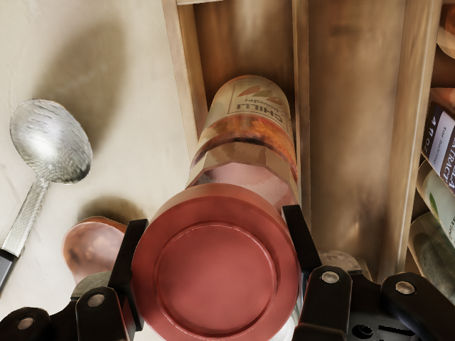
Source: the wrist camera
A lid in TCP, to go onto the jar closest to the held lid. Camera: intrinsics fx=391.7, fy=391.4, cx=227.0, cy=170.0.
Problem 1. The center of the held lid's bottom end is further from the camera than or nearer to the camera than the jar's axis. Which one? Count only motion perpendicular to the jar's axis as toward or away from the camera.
further

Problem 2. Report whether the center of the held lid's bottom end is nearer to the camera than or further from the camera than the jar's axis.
further

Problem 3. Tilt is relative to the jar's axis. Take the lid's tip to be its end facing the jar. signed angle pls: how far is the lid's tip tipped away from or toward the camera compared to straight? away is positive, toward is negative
+22°

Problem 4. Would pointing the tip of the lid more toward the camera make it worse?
No
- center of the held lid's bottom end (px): (217, 258)
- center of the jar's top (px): (239, 211)
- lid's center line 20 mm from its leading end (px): (215, 280)
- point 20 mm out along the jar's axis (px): (236, 241)
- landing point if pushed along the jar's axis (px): (224, 215)
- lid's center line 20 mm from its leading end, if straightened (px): (211, 300)
